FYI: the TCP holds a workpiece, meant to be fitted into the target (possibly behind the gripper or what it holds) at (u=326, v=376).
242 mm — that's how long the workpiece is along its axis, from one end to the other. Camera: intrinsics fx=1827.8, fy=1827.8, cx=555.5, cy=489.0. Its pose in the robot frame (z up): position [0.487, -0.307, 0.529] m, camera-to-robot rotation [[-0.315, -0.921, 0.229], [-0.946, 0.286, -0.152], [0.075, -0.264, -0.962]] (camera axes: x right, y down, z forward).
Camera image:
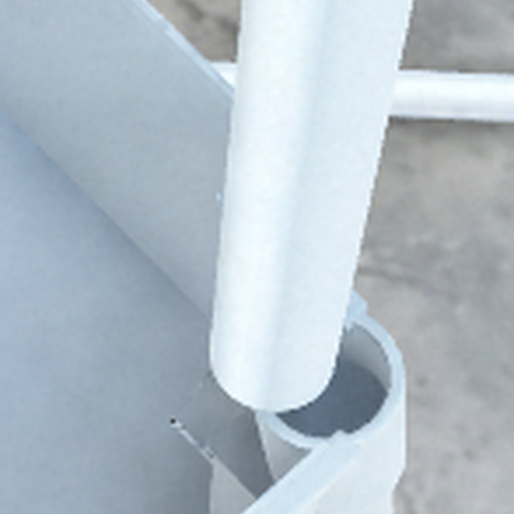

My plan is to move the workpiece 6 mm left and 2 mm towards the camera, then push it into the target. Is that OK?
Not yet. That move goes the wrong way. Tilt the workpiece's rear end 10° left and 9° towards the camera, pivoting on its leading end. Move the workpiece 6 mm right and 2 mm towards the camera. Then push it straight in.

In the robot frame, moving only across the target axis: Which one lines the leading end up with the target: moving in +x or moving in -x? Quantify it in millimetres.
3 mm -x

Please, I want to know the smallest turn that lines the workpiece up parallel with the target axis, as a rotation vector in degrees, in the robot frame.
[-11, -8, 0]

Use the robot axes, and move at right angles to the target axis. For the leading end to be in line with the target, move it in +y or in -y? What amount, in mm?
6 mm -y

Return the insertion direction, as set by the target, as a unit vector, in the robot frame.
[0.00, 0.00, -1.00]

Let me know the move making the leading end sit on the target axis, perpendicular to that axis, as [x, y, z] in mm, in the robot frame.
[-2.6, -5.5, 0.0]
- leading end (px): (272, 358)
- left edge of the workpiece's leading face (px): (209, 363)
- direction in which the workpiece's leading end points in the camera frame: [-0.21, 0.43, 0.88]
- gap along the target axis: 4 mm
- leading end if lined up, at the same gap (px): (324, 365)
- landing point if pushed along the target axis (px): (274, 369)
